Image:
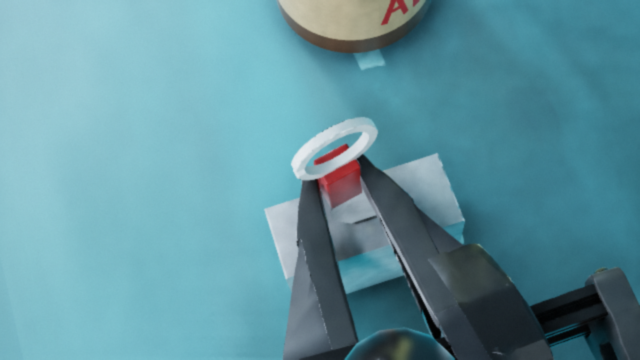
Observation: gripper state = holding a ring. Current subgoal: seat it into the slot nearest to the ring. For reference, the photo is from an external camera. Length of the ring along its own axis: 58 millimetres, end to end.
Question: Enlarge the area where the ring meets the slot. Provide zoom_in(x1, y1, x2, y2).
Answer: zoom_in(250, 90, 470, 310)
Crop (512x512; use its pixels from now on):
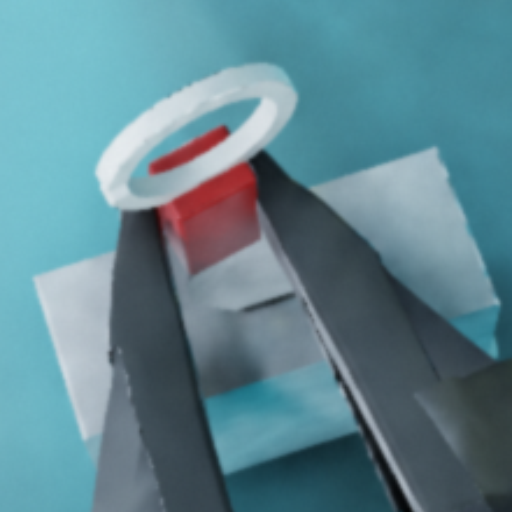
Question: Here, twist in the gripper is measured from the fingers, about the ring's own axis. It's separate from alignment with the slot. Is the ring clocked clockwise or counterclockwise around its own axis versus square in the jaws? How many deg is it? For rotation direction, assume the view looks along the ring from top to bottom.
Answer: 9.5 deg counterclockwise
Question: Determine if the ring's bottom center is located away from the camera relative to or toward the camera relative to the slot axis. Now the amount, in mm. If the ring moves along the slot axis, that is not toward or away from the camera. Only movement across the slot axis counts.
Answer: 6 mm away
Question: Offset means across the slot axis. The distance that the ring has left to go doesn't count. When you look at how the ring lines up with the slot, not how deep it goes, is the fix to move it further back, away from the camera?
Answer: No
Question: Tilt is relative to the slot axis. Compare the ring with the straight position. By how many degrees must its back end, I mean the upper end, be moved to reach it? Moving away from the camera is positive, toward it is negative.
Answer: +1.5°
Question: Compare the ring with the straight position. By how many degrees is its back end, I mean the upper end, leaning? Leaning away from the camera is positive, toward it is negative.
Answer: -1.5°
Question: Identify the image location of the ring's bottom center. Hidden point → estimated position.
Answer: (211, 231)
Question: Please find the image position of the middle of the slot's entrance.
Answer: (273, 266)
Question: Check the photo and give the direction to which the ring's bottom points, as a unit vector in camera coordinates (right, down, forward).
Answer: [0.07, 0.33, 0.94]
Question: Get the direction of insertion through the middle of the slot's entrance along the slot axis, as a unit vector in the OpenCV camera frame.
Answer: [0.07, 0.35, 0.93]
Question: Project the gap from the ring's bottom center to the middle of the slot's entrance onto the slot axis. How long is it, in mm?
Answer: 3 mm
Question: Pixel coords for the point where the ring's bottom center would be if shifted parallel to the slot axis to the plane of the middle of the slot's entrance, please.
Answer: (212, 237)
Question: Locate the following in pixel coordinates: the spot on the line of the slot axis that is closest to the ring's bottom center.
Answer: (273, 261)
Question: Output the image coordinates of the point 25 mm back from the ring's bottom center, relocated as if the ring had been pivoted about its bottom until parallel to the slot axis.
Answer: (203, 174)
